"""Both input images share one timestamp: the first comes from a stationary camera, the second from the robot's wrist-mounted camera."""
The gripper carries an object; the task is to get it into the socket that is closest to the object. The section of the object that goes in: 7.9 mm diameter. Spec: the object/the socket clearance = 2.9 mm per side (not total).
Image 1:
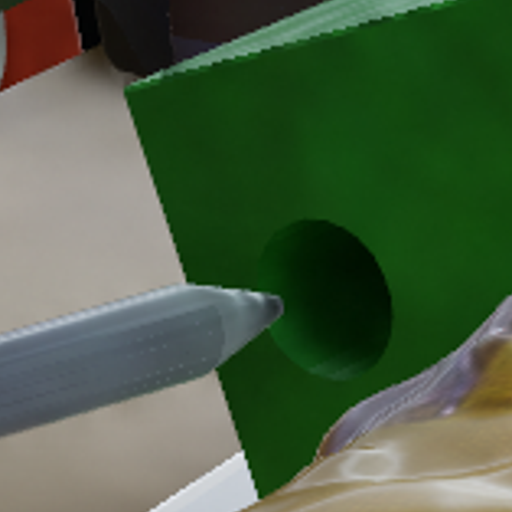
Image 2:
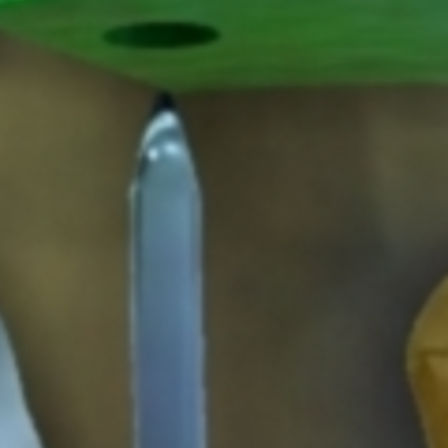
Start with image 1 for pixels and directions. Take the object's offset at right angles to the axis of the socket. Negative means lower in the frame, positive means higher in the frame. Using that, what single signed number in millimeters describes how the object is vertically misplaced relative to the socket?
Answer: +1.2 mm

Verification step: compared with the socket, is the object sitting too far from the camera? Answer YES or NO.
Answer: NO

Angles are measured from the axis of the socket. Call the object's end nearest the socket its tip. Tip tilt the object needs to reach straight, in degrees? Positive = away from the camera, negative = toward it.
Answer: -4°

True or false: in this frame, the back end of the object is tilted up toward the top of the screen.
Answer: True

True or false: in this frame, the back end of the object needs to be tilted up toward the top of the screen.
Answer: False
